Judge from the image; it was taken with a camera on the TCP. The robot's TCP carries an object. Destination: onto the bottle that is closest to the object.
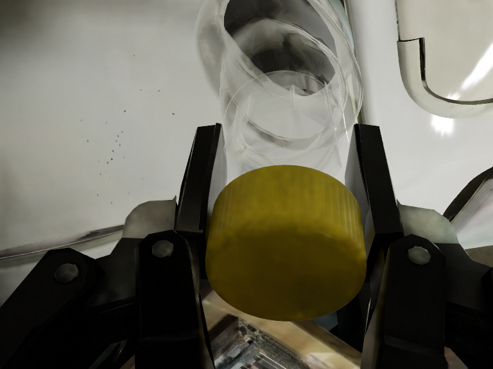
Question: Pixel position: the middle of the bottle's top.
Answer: [282, 158]
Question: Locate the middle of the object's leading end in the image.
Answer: [285, 221]
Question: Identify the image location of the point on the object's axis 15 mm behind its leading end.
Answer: [285, 271]
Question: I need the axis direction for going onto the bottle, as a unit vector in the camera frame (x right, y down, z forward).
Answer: [0.07, -0.48, 0.88]
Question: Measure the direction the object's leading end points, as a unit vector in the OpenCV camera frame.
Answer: [0.07, -0.66, 0.75]
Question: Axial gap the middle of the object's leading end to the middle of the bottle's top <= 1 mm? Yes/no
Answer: no
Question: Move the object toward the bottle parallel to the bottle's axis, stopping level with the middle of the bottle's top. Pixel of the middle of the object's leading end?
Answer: [285, 197]
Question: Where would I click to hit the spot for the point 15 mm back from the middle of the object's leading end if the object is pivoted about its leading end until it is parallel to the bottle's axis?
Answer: [285, 260]
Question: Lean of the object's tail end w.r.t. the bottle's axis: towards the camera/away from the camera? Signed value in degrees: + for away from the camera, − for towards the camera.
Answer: 13
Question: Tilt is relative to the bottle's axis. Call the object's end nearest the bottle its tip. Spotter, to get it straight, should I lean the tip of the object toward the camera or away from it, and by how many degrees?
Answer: Away from the camera, 13°
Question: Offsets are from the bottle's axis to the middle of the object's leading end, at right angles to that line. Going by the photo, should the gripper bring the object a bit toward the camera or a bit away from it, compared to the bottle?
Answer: A bit toward the camera, 11.1 mm.
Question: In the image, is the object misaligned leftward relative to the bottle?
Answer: No
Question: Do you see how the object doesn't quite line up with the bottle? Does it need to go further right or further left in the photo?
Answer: It needs to go further left.
